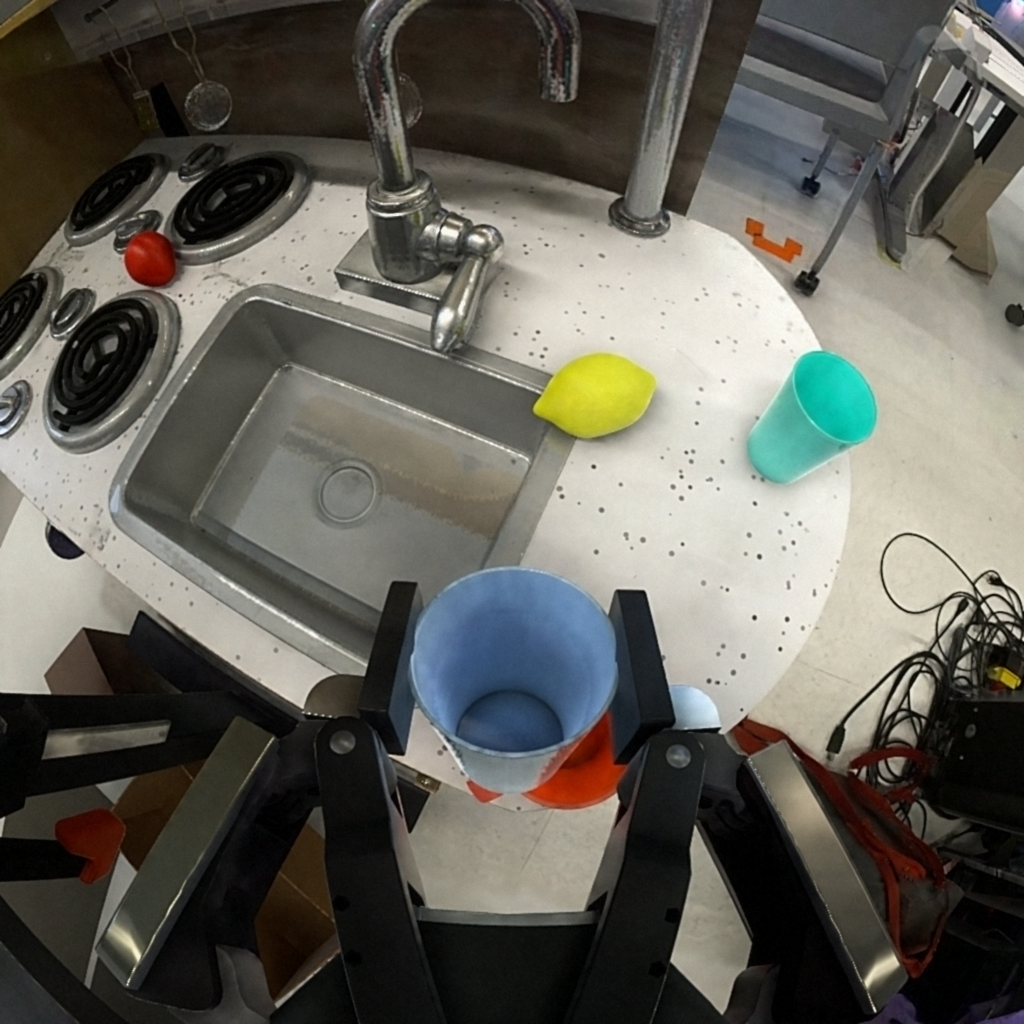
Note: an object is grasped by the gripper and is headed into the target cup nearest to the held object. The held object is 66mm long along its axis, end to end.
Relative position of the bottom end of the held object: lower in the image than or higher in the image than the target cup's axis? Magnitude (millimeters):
Higher, 3 mm

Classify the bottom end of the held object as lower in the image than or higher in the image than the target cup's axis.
Higher

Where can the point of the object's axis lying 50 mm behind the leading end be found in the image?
[512, 680]

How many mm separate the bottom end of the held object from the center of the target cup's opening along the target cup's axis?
Unclear from nearly end-on: probably 4 to 25 mm. A side view would help.

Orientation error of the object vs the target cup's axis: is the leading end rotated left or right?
Left

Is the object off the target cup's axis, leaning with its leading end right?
No

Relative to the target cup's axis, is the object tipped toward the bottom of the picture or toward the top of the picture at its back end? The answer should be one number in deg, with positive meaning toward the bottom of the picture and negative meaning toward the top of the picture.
-26

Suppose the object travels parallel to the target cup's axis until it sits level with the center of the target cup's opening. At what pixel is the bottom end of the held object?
[510, 731]

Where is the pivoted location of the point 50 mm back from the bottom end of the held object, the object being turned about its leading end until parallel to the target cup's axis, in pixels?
[506, 770]

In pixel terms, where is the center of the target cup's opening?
[571, 737]

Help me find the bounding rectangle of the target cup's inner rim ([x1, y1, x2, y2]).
[500, 668, 640, 804]

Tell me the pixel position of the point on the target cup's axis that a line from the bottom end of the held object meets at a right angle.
[578, 747]

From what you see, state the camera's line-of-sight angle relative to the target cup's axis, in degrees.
10 deg

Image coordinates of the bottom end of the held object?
[509, 740]
